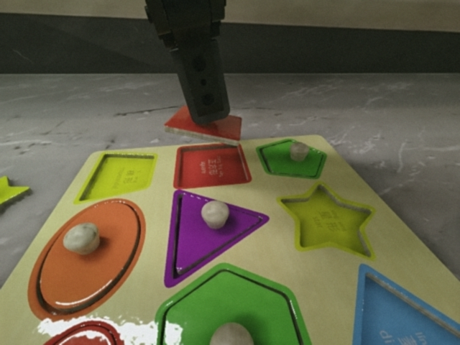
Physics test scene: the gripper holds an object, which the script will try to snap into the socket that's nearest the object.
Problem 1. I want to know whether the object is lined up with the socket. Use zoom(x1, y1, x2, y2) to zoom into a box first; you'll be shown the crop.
zoom(120, 80, 270, 230)
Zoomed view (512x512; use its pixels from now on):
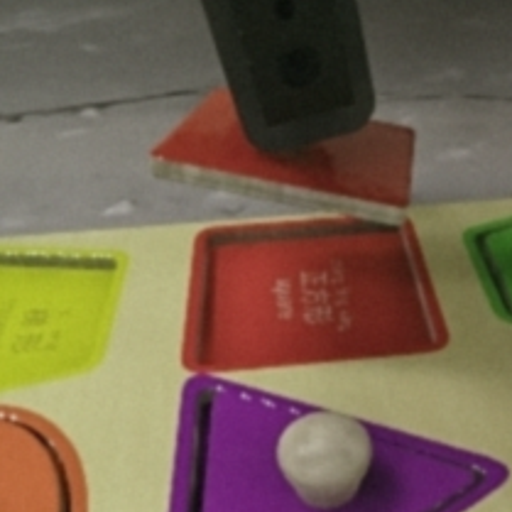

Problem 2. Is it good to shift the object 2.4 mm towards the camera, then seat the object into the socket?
No. Swing the object's top 11.6° left and 5.3° towards the camera, pivoting on its leading end. Roll it 12.5° counterclockwise, as seen from its top. Then make that move, and guide it straight in.

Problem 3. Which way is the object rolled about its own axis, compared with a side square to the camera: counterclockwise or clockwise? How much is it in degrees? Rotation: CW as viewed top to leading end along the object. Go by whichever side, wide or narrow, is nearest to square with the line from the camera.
Clockwise, 6.9°
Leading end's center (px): [297, 157]
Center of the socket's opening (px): [310, 282]
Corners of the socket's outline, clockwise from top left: [205, 232], [401, 217], [440, 343], [192, 366]
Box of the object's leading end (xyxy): [145, 103, 412, 228]
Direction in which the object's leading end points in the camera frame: [-0.18, 0.83, 0.53]
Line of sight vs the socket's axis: 53.8°
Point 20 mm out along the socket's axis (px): [304, 195]
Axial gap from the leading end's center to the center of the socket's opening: 26.4 mm
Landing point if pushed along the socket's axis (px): [307, 275]
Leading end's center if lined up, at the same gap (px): [301, 163]
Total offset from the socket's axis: 2.4 mm
